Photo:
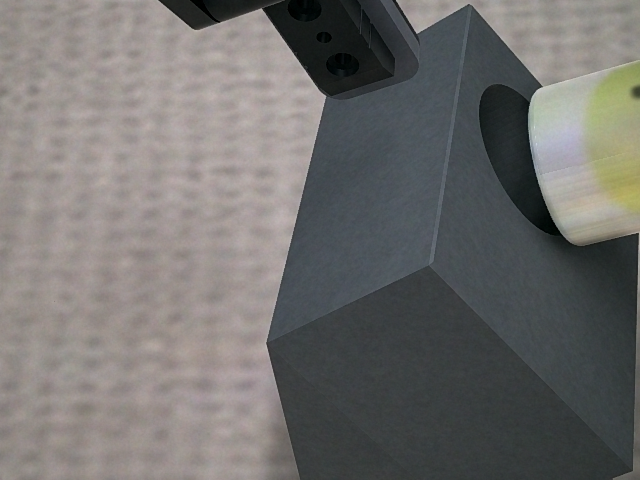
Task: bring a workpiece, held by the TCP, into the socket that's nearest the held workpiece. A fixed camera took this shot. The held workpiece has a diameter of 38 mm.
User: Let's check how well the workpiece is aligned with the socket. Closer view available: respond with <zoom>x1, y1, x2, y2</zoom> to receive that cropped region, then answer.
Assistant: <zoom>350, 40, 640, 330</zoom>
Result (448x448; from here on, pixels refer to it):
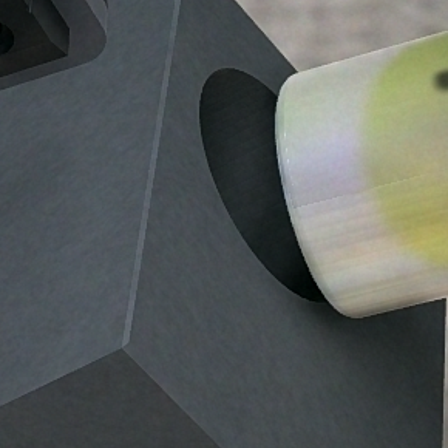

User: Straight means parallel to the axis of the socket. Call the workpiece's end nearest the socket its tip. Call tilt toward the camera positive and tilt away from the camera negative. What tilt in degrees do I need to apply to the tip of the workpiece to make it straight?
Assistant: -8.0°

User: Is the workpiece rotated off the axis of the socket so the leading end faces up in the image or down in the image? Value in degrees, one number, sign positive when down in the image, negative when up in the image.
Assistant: -11.4

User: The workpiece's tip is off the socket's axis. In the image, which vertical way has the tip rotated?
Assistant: Up

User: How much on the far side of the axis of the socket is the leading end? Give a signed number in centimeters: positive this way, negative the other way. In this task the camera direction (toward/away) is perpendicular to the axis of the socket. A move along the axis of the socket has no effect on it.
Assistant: 0.13

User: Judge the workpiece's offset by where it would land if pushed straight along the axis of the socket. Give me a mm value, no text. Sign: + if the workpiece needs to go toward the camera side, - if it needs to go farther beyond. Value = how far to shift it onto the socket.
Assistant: 1.3

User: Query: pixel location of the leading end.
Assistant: (317, 198)

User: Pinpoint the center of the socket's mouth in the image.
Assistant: (276, 184)

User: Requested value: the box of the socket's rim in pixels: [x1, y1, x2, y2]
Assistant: [199, 67, 349, 302]

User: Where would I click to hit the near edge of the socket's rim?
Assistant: (225, 208)

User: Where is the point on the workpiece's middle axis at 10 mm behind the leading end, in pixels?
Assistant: (380, 182)

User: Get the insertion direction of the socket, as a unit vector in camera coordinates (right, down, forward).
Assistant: [-0.75, 0.39, 0.53]

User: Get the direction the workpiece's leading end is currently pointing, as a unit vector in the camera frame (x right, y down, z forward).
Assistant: [-0.89, 0.23, 0.40]

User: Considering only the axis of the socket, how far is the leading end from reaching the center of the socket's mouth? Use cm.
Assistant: 0.43 cm

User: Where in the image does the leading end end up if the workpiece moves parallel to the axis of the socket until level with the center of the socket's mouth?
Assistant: (293, 210)

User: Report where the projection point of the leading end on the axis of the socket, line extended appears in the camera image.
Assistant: (299, 172)
